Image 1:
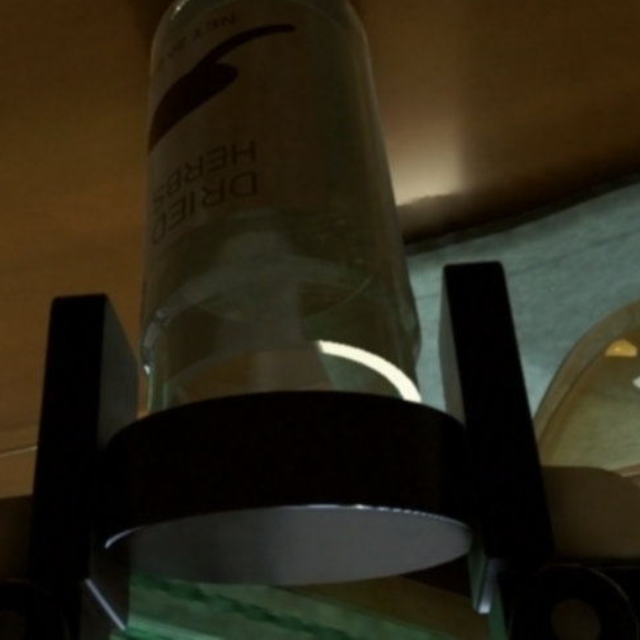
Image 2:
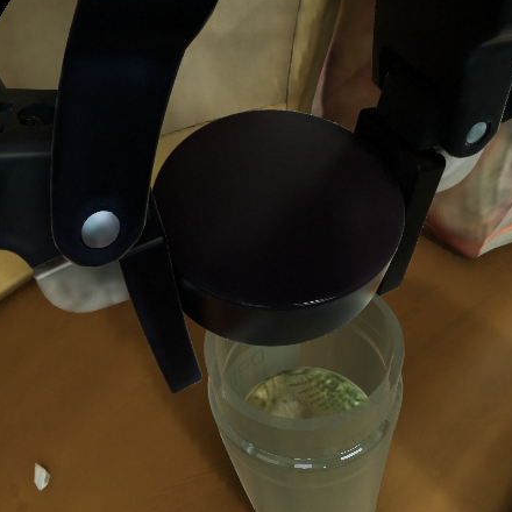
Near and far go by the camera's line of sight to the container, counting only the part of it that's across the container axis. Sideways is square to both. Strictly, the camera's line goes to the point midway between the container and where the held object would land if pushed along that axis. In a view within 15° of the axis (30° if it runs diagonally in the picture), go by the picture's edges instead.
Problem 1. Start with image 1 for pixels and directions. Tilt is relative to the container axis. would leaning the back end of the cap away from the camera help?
no

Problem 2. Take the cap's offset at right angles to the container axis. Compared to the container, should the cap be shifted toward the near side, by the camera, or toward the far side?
Toward the far side, 14 mm.
